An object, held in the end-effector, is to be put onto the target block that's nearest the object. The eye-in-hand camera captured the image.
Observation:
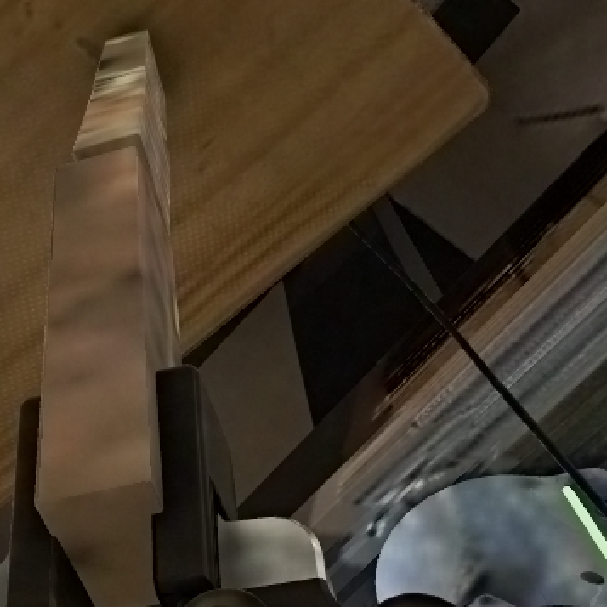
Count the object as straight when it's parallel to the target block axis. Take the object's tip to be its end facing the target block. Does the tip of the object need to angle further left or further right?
Further right
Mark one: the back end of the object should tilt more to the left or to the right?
left
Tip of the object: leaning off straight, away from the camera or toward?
Toward
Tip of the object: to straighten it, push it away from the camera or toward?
Away
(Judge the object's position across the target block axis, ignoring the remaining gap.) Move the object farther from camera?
Yes
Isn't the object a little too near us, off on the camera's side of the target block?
Yes
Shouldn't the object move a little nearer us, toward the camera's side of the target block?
No
